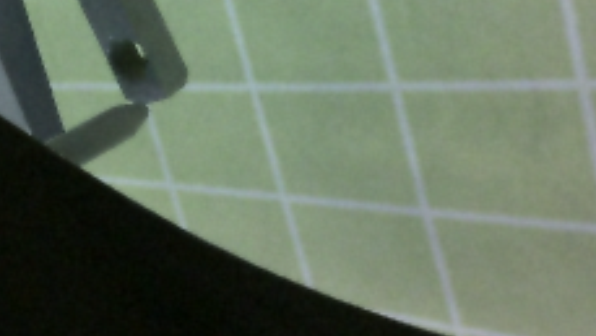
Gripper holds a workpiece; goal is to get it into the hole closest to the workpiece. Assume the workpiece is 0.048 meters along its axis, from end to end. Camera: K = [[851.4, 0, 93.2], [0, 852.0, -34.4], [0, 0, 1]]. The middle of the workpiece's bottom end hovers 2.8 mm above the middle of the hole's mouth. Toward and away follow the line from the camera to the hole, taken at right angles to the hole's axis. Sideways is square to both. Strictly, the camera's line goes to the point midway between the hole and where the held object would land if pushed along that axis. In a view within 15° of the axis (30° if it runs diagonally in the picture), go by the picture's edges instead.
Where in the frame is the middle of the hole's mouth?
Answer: (127, 60)
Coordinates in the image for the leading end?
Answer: (145, 109)
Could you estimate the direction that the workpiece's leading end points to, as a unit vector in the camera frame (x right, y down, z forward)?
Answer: [0.70, -0.25, 0.66]
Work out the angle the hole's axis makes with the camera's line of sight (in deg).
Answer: 46.3 degrees
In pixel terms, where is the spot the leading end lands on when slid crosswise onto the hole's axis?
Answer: (116, 67)
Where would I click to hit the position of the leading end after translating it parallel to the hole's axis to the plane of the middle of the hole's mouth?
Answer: (156, 101)
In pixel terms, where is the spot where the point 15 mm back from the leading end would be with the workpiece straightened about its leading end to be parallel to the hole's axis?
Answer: (82, 156)
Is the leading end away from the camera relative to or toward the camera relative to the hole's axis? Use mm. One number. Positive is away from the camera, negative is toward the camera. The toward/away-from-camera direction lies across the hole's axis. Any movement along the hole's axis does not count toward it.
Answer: 0.0
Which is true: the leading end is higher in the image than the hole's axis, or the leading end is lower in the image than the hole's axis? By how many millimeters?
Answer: lower, 7.7 mm
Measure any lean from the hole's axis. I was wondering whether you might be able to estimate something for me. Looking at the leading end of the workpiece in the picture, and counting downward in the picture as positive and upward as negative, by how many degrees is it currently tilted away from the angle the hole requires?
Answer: +5.8°
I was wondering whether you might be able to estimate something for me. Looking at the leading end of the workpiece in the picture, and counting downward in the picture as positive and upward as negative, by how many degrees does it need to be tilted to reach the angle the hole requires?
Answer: -5.8°
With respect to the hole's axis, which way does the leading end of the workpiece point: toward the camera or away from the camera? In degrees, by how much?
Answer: toward, 2.1 degrees
